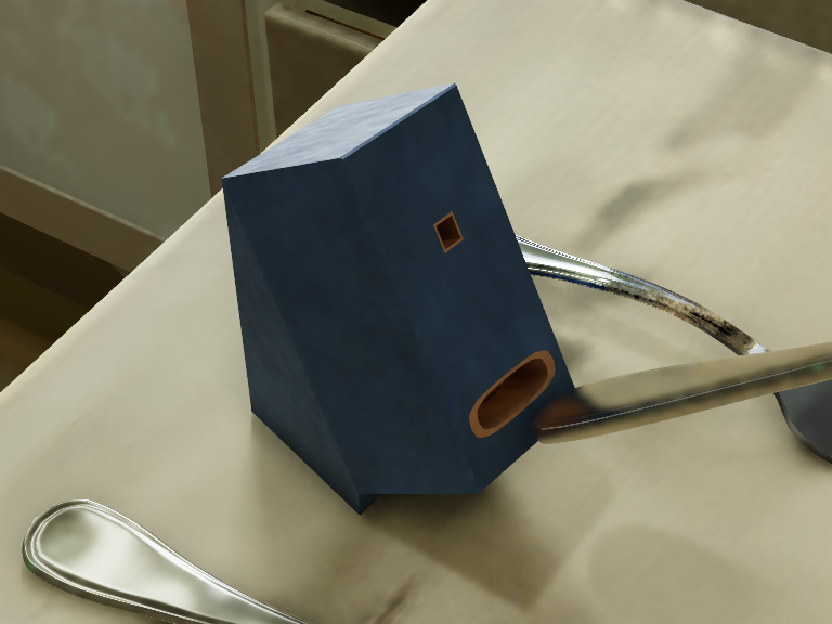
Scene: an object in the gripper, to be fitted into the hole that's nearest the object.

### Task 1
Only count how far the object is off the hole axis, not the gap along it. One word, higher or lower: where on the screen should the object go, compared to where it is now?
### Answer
higher
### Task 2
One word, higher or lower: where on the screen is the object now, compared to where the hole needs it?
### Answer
lower
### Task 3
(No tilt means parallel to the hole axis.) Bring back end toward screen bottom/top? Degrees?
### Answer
Toward screen bottom, 8°
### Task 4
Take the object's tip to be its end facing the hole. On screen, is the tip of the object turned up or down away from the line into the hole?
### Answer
down
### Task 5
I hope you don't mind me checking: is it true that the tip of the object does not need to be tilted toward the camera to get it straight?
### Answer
Yes
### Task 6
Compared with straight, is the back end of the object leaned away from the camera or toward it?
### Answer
Away from the camera
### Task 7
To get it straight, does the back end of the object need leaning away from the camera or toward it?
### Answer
Toward the camera
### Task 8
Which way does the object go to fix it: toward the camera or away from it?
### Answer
Toward the camera, 6 mm.
